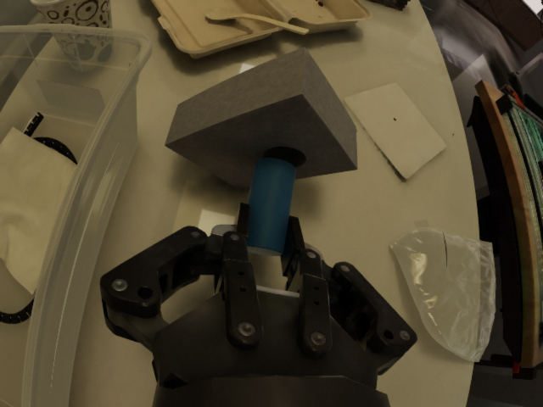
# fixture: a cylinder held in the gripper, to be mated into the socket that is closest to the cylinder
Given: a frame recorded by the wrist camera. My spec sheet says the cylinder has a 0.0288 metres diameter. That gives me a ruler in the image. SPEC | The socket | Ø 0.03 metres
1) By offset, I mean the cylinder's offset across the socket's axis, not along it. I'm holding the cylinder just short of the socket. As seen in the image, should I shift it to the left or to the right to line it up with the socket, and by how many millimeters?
To the right, 5 mm
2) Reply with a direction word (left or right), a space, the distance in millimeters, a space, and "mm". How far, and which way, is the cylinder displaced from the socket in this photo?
left 5 mm
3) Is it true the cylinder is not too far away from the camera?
No
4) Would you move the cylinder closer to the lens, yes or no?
Yes
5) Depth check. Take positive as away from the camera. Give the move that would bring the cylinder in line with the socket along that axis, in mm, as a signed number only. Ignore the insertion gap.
-4
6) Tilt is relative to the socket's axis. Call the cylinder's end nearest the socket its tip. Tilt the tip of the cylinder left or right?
Left
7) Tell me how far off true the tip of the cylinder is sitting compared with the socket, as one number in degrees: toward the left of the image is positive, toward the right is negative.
-3°
